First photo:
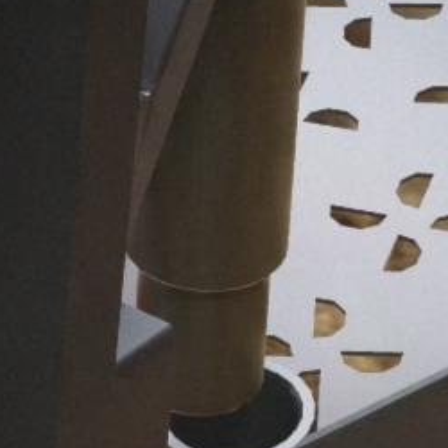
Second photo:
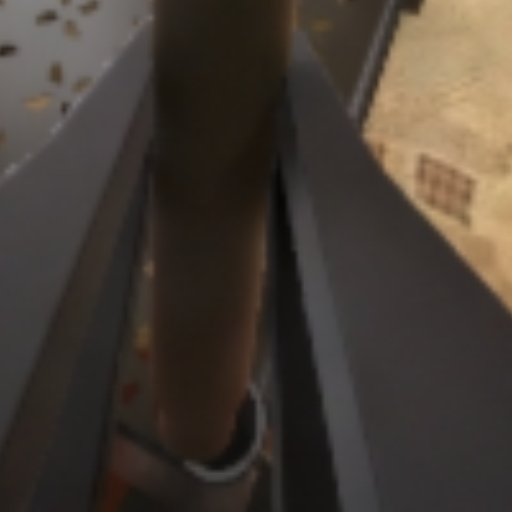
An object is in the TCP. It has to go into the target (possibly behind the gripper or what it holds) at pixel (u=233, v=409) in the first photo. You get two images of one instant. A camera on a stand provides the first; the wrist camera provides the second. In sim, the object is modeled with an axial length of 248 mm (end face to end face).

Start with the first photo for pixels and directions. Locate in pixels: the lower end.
[198, 379]
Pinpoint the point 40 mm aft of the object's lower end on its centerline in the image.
[215, 50]
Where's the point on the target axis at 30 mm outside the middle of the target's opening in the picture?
[226, 184]
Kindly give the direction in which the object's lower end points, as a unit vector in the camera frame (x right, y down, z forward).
[-0.06, 0.79, 0.61]
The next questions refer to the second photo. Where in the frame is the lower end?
[196, 418]
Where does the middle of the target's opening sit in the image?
[217, 418]
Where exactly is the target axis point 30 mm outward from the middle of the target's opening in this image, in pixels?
[221, 355]
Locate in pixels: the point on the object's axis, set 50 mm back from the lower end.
[206, 261]
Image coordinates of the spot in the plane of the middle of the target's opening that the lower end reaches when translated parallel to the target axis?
[196, 424]
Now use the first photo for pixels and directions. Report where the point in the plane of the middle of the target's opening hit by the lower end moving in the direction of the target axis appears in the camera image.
[199, 401]
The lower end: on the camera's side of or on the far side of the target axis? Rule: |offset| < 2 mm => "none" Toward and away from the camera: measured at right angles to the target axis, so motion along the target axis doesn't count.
none
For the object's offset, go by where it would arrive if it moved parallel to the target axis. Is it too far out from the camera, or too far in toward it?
Too far out from the camera, 1 mm.
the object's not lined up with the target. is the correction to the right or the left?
to the right
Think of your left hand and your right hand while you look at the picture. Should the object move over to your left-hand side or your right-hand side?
It should move over to the right-hand side.
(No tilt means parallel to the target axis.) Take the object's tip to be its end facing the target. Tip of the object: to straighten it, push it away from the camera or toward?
Away
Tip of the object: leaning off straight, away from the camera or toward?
Toward
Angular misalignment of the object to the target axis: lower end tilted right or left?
Left
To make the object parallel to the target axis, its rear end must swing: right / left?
Left
